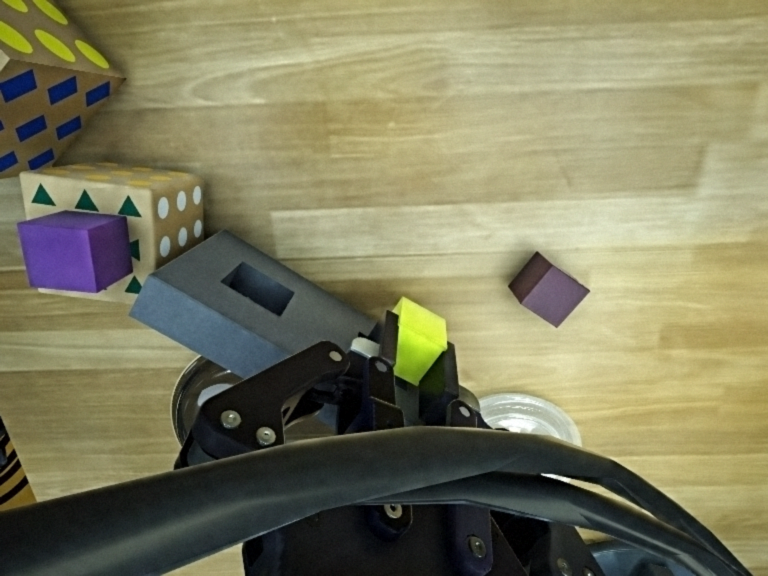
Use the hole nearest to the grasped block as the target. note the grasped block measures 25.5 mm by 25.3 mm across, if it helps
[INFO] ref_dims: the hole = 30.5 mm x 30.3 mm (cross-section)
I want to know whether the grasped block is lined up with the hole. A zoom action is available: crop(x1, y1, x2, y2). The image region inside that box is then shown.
crop(310, 300, 460, 450)
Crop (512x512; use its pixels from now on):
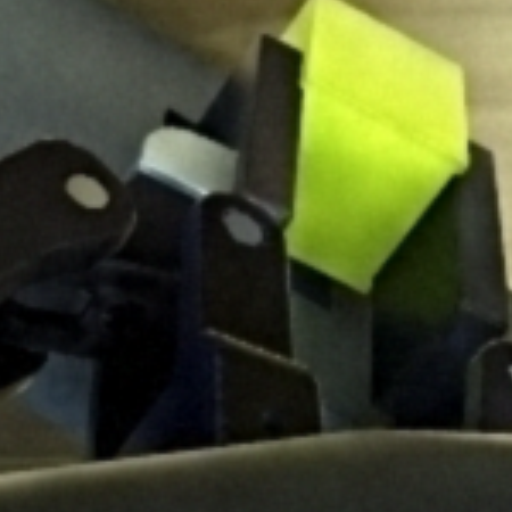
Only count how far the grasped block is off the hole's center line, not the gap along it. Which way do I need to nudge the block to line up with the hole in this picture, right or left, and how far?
Left, 5.5 mm
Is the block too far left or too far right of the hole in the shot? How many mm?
Right, 5.5 mm
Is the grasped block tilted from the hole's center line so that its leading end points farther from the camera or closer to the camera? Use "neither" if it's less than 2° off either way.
Farther
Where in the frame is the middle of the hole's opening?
(244, 204)
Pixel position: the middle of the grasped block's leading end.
(293, 202)
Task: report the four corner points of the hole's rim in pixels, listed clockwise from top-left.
(166, 106), (326, 202), (331, 313), (149, 206)
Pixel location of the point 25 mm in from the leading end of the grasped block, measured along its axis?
(384, 78)
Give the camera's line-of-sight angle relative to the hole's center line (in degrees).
65°
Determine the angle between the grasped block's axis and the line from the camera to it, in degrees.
58°
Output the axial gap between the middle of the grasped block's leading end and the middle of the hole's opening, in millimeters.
5.3 mm
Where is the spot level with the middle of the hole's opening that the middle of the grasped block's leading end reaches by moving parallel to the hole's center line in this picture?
(273, 227)
